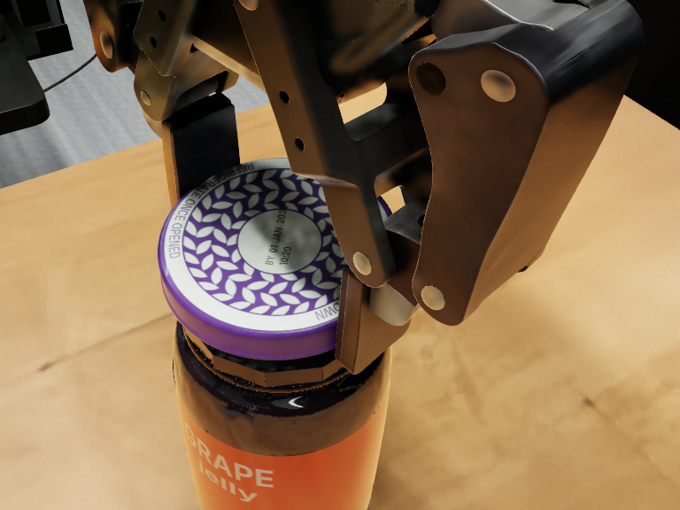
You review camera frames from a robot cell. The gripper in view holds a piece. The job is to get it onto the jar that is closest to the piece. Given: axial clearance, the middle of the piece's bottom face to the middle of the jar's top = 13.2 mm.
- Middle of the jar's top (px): [283, 288]
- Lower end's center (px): [281, 260]
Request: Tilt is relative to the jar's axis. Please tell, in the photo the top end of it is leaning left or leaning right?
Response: left
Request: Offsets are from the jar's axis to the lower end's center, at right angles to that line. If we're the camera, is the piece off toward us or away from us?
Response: toward us
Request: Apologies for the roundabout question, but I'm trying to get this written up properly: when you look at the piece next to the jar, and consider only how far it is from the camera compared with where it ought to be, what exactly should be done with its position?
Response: Move it farther from the camera
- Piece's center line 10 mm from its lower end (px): [279, 236]
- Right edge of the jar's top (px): [383, 286]
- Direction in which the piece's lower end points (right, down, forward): [-0.01, 0.66, 0.75]
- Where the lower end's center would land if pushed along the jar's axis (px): [281, 291]
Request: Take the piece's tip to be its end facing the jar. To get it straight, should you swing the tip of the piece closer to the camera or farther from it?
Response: closer
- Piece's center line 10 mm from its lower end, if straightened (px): [280, 235]
